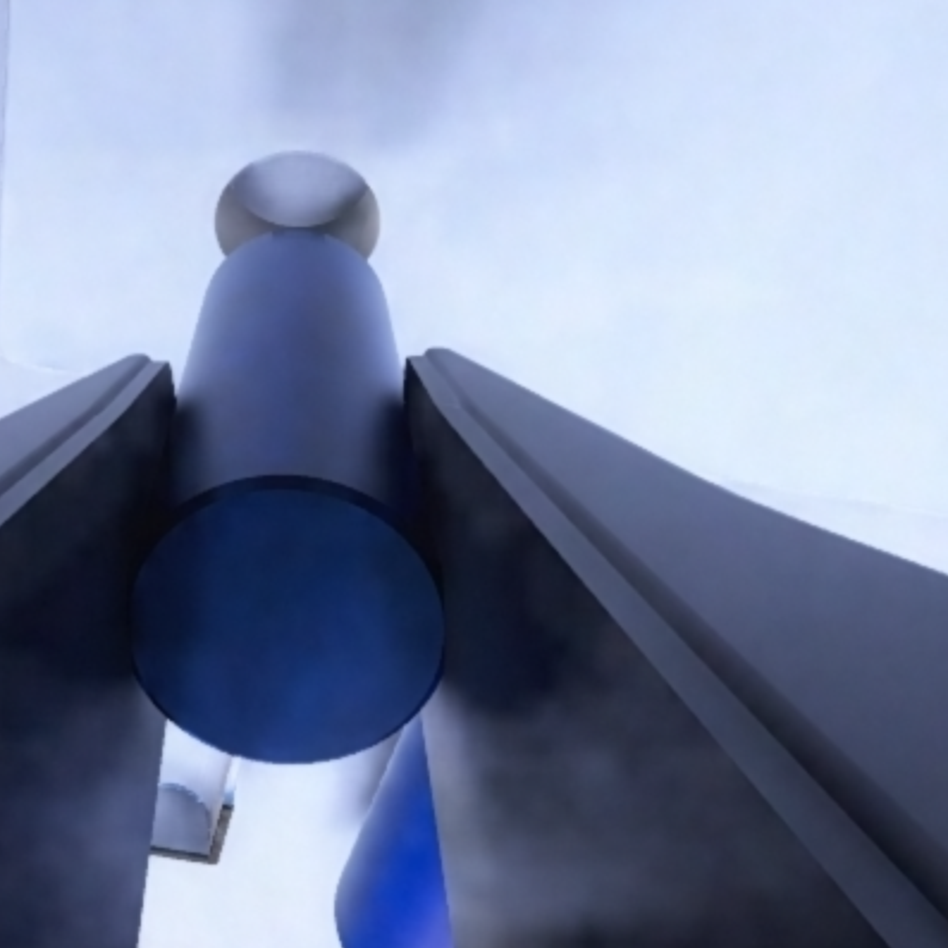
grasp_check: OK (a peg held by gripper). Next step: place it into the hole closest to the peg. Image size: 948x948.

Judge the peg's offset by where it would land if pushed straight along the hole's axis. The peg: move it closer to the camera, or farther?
Farther

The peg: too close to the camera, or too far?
Too close

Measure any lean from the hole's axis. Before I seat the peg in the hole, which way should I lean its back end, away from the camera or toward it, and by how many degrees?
Away from the camera, by 19 degrees.

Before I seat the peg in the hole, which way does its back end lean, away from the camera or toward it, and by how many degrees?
Toward the camera, by 19 degrees.

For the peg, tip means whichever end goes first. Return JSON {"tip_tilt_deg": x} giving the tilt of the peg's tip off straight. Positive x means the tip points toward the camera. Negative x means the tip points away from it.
{"tip_tilt_deg": -19}
